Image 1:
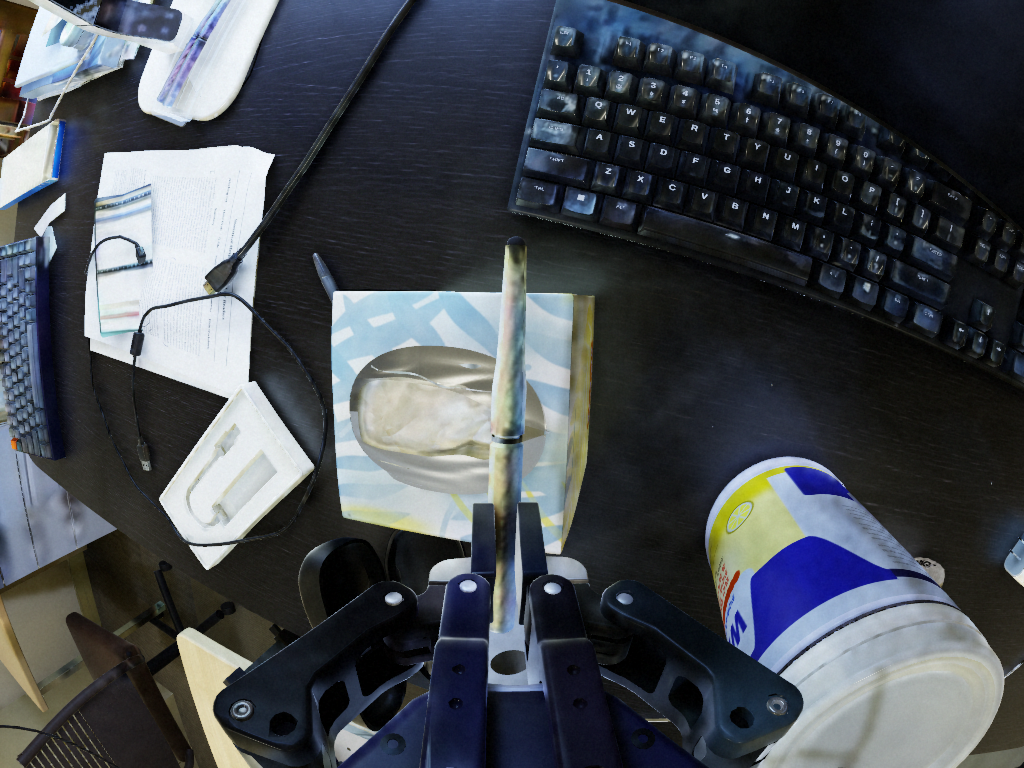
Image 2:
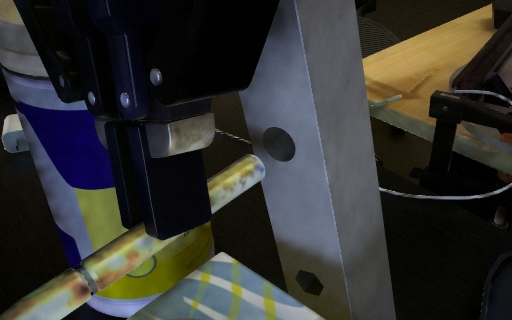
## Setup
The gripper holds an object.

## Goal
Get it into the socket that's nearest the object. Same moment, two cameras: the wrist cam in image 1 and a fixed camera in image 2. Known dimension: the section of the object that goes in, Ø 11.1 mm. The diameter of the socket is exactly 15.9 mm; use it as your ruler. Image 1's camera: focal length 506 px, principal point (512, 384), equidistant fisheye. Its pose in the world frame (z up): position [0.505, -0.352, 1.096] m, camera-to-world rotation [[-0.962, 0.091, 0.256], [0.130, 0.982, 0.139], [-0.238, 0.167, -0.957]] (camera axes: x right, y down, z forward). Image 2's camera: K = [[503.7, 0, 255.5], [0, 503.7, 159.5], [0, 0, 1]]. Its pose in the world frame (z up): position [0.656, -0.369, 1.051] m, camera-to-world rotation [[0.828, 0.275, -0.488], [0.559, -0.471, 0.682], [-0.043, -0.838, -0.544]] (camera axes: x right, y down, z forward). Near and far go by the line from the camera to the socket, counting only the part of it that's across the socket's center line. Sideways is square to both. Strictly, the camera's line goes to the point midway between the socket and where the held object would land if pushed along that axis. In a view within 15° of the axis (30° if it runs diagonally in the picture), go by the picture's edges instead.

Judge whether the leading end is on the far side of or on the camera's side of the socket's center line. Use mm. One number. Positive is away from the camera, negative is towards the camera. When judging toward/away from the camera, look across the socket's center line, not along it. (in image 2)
-2

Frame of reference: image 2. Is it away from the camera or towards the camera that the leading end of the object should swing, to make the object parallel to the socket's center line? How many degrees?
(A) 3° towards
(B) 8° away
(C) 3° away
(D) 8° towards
B

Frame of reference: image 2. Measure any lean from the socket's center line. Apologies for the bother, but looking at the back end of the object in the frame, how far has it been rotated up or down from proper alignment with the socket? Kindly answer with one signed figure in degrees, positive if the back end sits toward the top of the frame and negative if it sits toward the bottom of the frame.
+6°

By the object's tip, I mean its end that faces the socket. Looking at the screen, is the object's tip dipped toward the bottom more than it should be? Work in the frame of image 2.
Yes
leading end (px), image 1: (499, 626)
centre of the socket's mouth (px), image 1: (510, 662)
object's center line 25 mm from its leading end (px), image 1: (501, 570)
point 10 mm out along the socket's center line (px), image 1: (507, 643)
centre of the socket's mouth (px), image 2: (278, 144)
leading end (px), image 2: (256, 165)
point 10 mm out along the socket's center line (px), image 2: (265, 155)
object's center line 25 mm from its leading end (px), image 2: (207, 198)
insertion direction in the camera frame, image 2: [0.56, -0.47, 0.68]
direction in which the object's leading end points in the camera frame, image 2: [0.69, -0.45, 0.57]
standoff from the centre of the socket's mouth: 19 mm
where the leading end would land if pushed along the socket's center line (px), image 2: (281, 143)
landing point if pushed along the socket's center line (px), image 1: (506, 663)

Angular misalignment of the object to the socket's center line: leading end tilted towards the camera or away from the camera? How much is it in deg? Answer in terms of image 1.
1° away
